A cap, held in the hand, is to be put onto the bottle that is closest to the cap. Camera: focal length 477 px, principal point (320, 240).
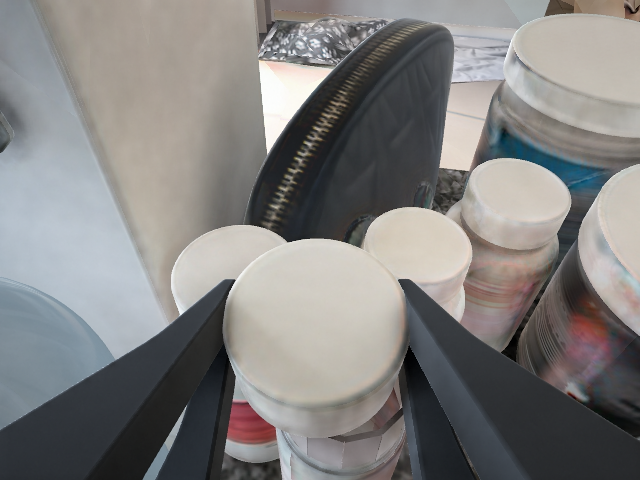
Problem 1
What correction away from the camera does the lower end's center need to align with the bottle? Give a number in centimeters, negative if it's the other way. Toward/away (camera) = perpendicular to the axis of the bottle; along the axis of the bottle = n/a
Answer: -0.20
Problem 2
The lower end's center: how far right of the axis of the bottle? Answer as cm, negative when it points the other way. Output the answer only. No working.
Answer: -0.74
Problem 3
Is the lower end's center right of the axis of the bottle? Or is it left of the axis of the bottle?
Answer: left
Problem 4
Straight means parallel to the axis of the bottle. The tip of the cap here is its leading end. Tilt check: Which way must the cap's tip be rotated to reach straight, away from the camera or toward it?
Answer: The tip must be rotated 6° toward the camera.
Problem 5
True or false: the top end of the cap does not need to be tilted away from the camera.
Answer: False
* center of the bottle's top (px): (346, 372)
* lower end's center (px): (317, 354)
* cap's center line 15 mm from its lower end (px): (316, 327)
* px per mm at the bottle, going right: 4.0
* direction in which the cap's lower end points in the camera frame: [0.00, 0.59, 0.81]
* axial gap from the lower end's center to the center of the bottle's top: 0.46 cm
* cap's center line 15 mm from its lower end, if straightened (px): (317, 320)
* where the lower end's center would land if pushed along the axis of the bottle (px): (316, 363)
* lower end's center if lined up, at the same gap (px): (347, 363)
